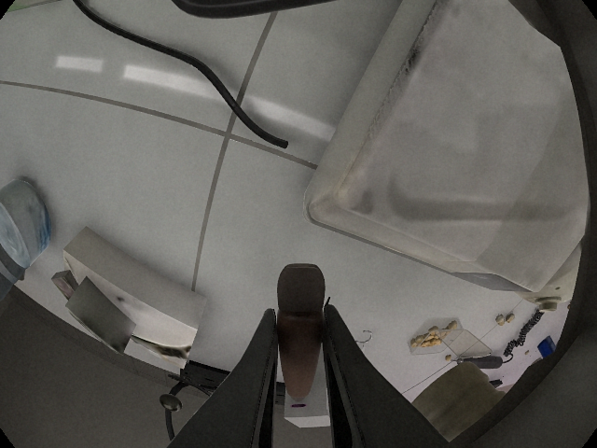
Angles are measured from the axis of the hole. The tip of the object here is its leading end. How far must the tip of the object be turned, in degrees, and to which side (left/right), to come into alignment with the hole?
17 degrees, right
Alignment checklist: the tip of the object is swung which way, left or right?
left
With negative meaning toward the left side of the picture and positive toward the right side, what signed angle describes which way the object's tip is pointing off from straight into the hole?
-17°
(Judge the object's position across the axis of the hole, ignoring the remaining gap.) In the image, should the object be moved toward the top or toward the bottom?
Bottom
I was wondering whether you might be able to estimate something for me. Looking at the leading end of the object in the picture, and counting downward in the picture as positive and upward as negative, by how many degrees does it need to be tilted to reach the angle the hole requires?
+6°
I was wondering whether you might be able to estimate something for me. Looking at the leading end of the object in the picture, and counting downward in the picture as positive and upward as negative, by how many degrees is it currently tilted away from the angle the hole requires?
-6°
